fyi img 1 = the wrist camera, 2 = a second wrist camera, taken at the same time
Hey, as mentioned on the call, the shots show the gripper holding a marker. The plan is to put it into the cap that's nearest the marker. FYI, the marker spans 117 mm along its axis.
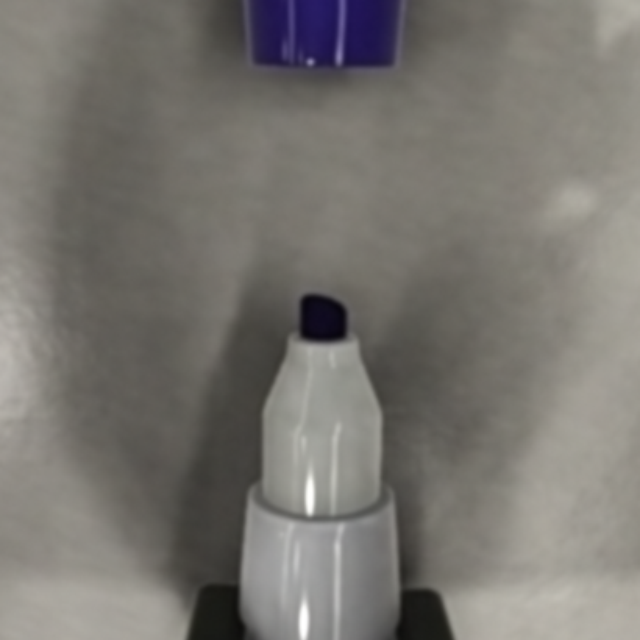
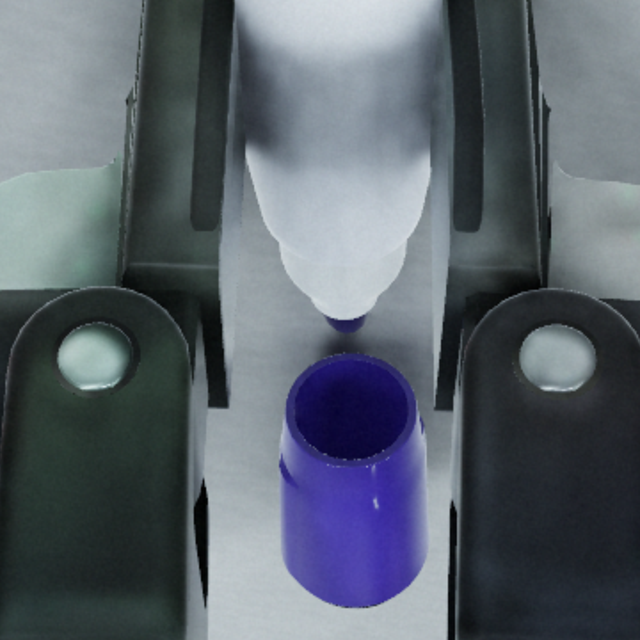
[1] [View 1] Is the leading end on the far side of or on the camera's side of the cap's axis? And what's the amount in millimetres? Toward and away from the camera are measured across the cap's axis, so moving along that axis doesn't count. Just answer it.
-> Camera's side, 3.2 mm

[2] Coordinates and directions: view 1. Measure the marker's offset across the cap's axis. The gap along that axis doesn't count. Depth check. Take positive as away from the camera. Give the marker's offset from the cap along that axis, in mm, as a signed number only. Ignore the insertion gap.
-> -3.2

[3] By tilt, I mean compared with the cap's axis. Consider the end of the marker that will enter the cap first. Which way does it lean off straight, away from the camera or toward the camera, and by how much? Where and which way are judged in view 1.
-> Away from the camera, 4°

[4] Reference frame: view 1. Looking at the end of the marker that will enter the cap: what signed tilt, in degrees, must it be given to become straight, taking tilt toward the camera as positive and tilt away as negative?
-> 4°
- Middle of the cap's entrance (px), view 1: x=323, y=66
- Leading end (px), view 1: x=319, y=291
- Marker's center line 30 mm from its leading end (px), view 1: x=316, y=565
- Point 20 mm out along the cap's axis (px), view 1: x=321, y=265
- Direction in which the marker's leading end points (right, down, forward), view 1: [0.01, -1.00, -0.09]
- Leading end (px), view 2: x=349, y=321
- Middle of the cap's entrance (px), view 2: x=351, y=408
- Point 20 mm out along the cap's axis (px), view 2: x=347, y=306
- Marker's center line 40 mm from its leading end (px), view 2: x=343, y=89
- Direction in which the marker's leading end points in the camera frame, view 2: [0.03, 0.62, 0.79]
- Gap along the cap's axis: 21.9 mm
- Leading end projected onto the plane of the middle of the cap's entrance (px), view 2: x=352, y=434
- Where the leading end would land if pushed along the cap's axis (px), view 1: x=322, y=66

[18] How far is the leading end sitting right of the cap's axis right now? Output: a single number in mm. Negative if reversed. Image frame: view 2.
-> 0.1
